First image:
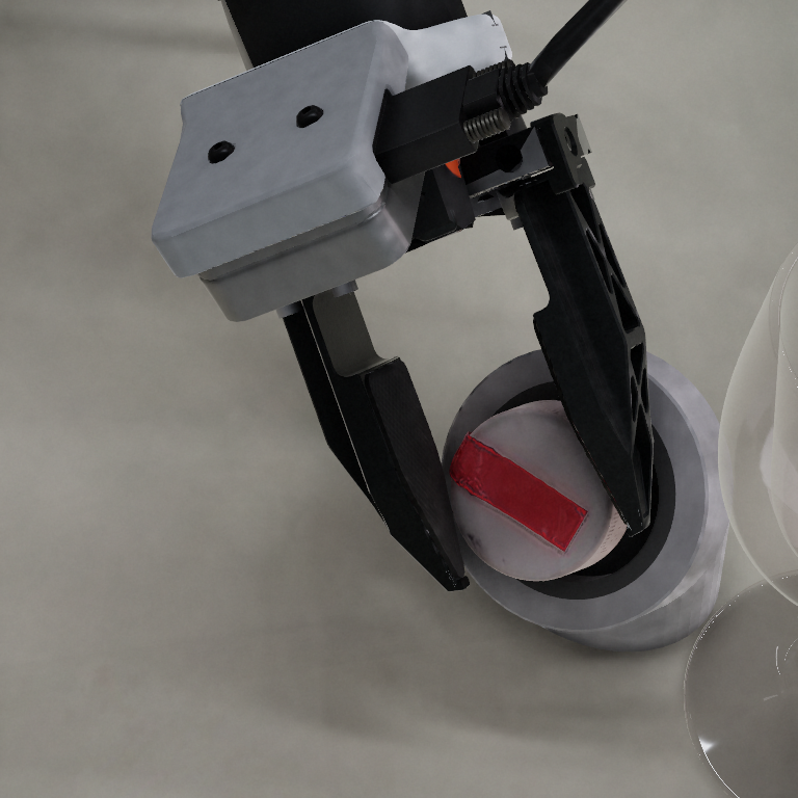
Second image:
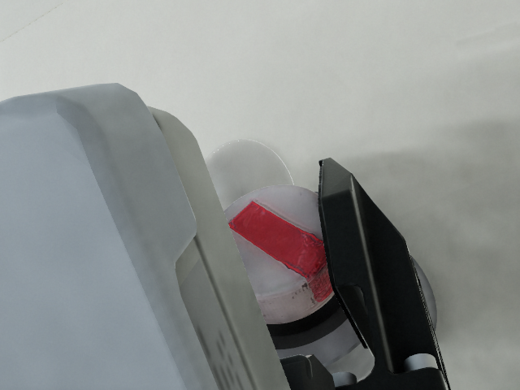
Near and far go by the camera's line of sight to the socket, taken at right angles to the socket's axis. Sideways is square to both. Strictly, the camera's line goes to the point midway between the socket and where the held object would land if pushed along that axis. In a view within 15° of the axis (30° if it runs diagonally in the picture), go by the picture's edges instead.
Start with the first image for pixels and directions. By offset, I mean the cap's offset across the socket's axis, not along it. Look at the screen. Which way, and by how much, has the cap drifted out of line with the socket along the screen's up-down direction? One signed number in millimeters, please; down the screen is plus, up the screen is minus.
-2 mm

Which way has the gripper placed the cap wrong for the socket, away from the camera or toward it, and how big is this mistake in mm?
Away from the camera, 1 mm.

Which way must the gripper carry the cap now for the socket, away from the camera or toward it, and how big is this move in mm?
Toward the camera, 1 mm.
